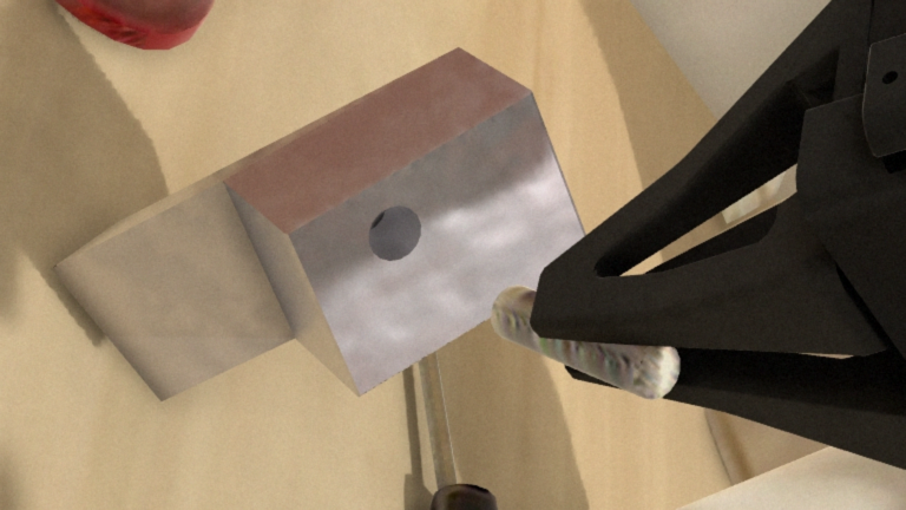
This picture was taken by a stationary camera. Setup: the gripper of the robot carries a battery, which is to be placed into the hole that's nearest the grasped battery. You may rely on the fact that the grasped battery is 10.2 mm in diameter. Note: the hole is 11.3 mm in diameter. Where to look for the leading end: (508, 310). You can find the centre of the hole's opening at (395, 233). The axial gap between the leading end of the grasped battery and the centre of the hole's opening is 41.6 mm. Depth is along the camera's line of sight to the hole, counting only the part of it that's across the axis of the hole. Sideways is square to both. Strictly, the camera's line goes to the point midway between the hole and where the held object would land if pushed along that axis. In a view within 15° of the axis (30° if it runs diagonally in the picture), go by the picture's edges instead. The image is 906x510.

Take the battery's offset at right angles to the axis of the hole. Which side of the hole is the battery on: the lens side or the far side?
the far side
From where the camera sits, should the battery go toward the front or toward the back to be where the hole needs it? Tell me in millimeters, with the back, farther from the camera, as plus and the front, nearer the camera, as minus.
-3.7 mm
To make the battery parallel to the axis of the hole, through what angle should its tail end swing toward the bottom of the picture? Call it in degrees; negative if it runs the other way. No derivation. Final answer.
+9.5
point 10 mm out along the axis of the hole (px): (416, 250)
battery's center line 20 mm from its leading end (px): (574, 336)
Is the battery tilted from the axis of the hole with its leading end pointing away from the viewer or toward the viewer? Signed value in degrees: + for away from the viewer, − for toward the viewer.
-2.7
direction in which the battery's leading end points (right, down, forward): [-0.56, -0.22, 0.80]
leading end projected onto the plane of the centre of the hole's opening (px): (412, 236)
